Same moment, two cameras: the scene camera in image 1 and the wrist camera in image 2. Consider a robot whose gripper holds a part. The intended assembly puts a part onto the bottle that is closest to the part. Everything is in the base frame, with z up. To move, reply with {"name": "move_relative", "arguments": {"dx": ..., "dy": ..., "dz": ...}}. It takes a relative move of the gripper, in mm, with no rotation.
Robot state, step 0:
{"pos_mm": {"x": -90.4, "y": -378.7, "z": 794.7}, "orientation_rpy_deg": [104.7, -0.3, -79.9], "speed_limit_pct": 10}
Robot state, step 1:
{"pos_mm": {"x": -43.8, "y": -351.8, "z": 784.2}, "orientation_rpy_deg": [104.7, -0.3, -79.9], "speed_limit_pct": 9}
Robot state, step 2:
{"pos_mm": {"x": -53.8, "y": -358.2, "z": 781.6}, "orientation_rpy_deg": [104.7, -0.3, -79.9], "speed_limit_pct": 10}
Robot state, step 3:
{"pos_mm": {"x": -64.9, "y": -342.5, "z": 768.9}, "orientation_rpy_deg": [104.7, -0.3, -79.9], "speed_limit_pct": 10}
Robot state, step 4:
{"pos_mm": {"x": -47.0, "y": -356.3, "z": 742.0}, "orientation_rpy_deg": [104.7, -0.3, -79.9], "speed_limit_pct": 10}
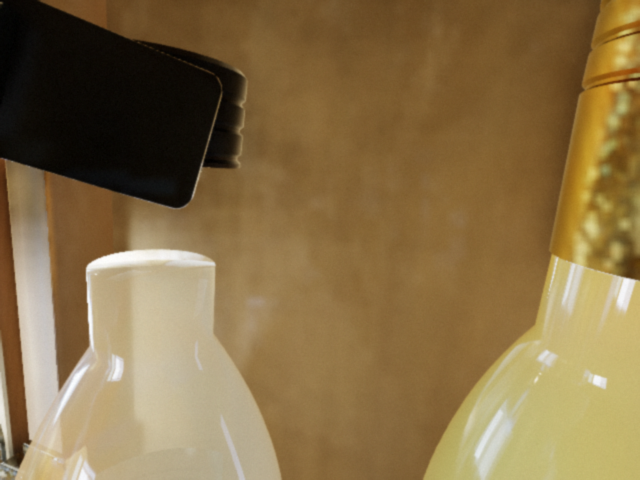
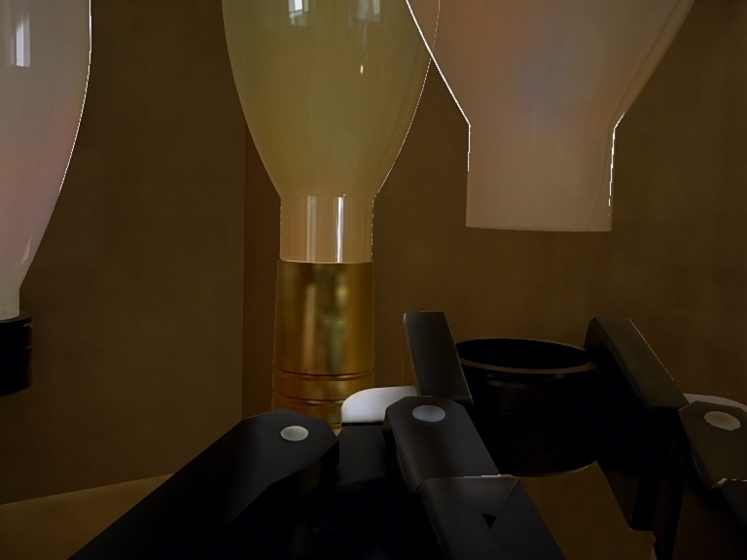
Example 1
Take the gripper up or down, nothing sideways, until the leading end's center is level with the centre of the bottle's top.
{"name": "move_relative", "arguments": {"dx": 0.0, "dy": 0.0, "dz": -22.5}}
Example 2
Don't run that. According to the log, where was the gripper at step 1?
{"x": -43.8, "y": -351.8, "z": 784.2}
